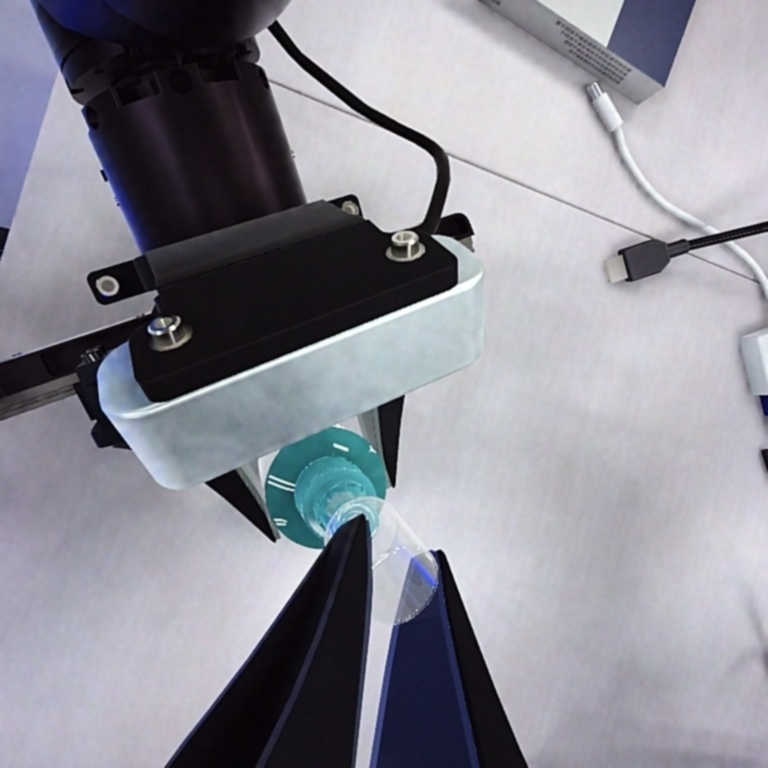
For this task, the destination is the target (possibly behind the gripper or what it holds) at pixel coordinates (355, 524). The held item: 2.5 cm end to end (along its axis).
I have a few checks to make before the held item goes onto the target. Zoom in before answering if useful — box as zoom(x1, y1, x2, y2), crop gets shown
zoom(280, 460, 430, 610)
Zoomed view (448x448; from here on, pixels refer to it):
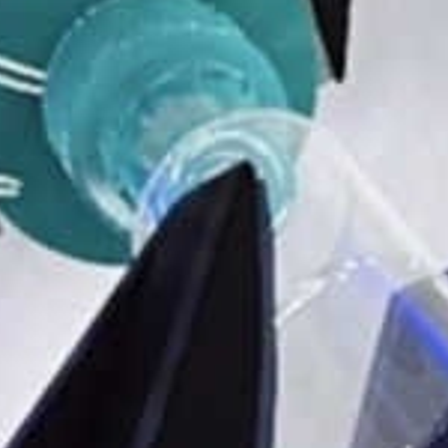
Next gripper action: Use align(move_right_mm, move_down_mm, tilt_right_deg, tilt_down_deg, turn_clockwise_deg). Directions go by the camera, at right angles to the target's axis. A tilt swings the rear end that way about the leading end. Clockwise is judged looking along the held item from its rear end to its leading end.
align(0.9, 1.4, -7, -10, 0)
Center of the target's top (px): (225, 191)
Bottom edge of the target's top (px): (225, 267)
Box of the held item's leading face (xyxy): [132, 108, 352, 325]
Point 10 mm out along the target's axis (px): (248, 223)
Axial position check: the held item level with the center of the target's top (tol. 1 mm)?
No
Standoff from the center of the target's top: 13.0 mm
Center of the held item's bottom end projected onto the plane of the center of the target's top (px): (216, 177)
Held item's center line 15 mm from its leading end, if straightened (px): (287, 276)
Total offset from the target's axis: 1.7 mm
